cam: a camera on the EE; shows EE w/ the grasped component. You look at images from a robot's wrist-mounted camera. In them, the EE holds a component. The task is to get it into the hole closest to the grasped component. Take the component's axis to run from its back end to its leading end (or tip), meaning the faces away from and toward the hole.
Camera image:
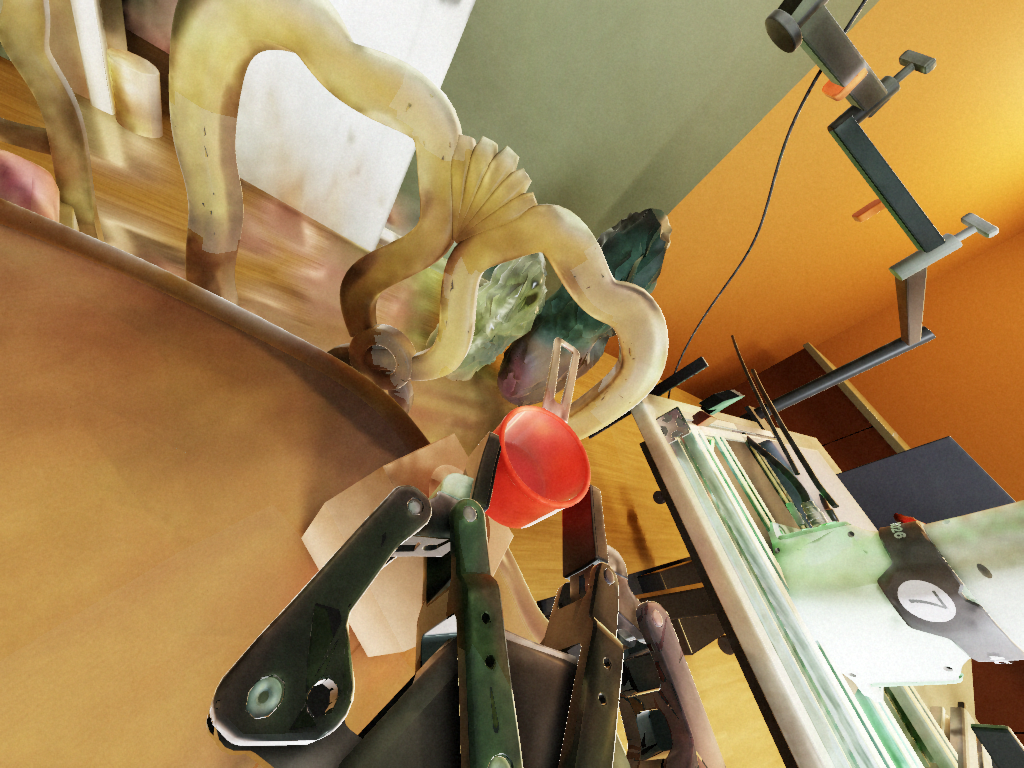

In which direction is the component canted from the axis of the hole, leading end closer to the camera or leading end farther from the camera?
Farther

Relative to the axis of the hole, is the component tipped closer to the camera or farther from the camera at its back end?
Closer

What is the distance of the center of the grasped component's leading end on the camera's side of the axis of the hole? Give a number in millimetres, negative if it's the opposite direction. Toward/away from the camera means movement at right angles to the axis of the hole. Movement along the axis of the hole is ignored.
-6
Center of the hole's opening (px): (461, 508)
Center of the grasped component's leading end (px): (509, 481)
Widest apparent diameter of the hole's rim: 98 px
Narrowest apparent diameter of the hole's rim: 52 px
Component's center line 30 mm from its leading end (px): (541, 456)
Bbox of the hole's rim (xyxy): [428, 465, 490, 557]
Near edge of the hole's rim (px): (435, 522)
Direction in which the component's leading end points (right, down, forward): [-0.51, 0.58, 0.64]
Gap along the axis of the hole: 30 mm
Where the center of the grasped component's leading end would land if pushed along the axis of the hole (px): (466, 504)
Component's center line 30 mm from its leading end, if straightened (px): (557, 455)
